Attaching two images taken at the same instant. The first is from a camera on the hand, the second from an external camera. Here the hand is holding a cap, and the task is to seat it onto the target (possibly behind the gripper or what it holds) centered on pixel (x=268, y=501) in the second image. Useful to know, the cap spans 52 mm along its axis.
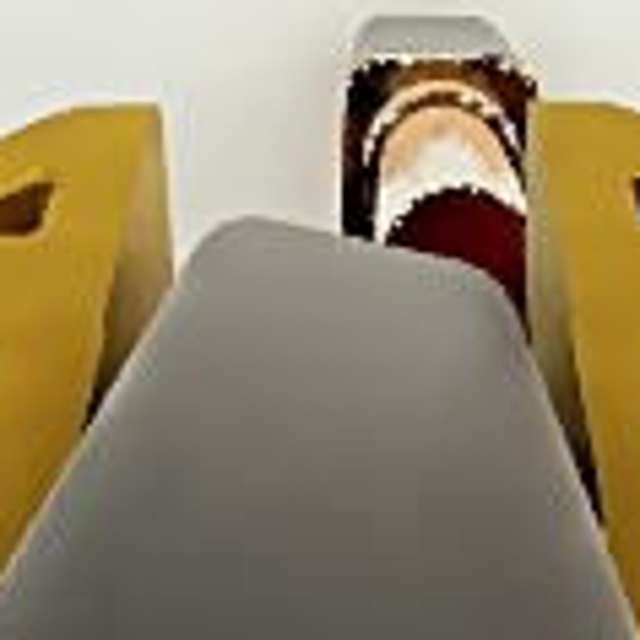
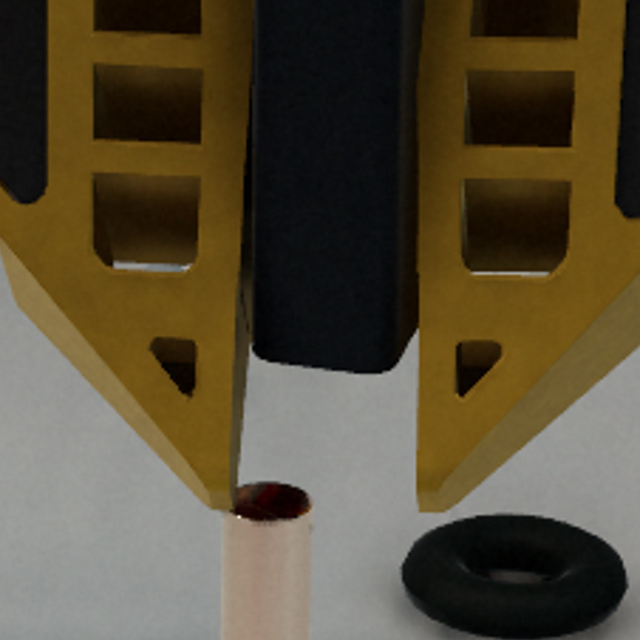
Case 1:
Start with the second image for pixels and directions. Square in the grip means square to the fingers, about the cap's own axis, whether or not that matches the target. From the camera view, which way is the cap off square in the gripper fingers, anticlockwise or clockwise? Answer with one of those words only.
clockwise
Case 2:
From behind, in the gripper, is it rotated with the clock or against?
with
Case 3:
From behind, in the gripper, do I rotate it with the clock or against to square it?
against
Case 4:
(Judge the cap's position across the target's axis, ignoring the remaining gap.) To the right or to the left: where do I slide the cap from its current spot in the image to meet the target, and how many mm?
To the left, 6.5 mm
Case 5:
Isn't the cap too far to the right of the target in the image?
Yes
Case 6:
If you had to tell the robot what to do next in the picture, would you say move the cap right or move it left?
I'd say move it left.
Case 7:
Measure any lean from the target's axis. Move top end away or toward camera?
away
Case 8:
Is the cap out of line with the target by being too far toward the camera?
No
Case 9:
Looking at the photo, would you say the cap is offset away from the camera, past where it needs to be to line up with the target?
Yes
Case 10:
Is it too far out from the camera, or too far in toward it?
Too far out from the camera, 2.0 mm.
